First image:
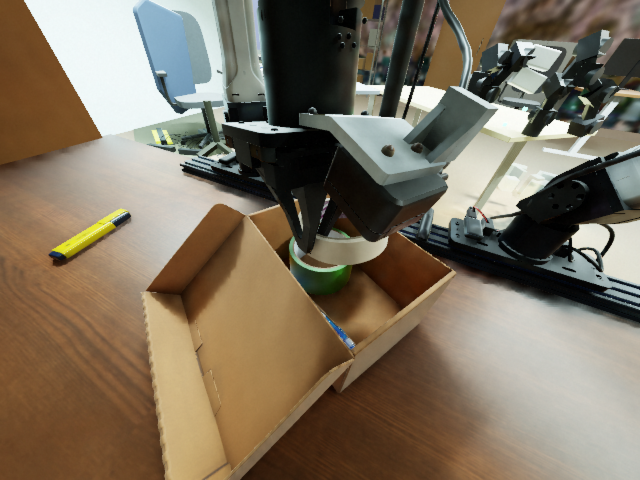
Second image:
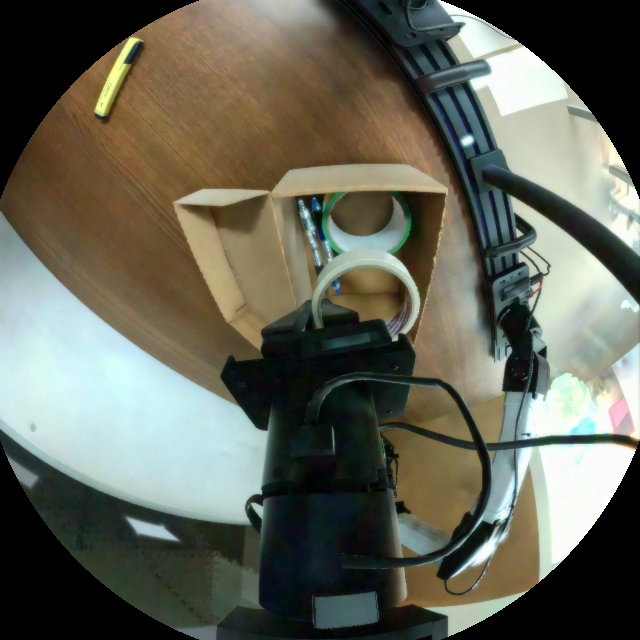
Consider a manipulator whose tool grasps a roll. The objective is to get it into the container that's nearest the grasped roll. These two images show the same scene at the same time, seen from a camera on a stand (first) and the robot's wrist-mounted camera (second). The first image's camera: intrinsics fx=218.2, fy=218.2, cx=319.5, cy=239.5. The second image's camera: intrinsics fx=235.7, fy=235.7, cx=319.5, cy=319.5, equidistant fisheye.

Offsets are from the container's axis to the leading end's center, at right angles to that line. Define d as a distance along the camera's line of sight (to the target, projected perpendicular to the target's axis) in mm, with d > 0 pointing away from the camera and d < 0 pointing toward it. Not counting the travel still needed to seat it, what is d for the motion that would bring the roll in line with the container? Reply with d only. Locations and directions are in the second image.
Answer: -2.0
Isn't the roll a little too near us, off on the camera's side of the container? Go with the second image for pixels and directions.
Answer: No
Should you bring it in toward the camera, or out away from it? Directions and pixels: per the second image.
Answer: In toward the camera
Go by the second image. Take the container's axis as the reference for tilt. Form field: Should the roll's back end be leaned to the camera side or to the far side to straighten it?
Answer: The back end should be leaned 10° to the far side.
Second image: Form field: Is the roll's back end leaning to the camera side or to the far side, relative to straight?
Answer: The back end leans 10° to the camera side.
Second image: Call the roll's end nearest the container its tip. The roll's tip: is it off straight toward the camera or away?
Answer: Away, by 10°.
